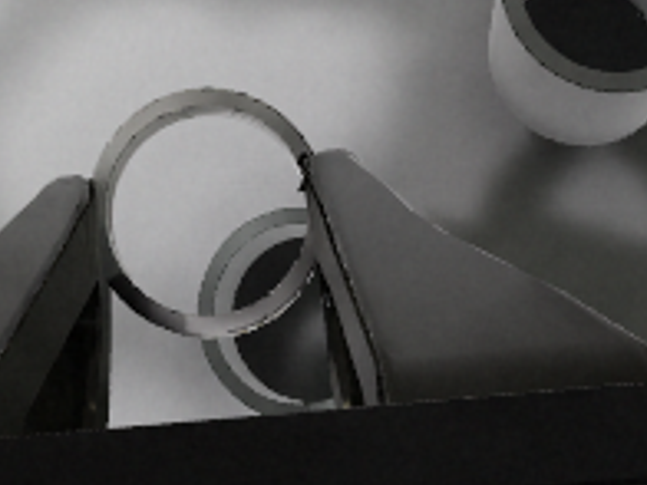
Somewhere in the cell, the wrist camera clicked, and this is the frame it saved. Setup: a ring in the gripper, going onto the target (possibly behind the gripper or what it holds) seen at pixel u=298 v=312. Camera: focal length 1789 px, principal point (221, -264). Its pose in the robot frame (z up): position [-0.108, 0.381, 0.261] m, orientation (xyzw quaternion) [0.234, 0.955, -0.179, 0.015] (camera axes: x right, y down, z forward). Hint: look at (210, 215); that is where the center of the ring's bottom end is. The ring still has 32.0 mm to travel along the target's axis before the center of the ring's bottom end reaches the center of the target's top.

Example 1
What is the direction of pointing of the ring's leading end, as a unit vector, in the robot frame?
[0.07, -0.03, -1.00]

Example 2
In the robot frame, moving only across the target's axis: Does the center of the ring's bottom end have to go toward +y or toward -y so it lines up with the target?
+y
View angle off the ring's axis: 6°

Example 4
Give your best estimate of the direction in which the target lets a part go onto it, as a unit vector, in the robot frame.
[0.00, 0.00, -1.00]

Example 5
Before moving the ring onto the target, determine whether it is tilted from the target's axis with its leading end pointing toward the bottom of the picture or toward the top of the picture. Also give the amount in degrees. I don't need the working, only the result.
0°
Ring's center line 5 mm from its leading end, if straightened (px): (204, 211)

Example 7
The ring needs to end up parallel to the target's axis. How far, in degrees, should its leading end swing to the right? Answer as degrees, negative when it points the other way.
4

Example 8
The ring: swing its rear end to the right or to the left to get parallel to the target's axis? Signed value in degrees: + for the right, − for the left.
-4

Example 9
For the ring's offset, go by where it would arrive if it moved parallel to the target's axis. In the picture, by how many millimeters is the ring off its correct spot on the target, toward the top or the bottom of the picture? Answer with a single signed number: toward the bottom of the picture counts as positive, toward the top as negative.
-9 mm

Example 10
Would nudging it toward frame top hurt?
Yes

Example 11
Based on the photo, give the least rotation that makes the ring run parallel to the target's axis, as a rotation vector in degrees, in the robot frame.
[1, 4, 0]
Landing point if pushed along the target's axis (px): (239, 236)
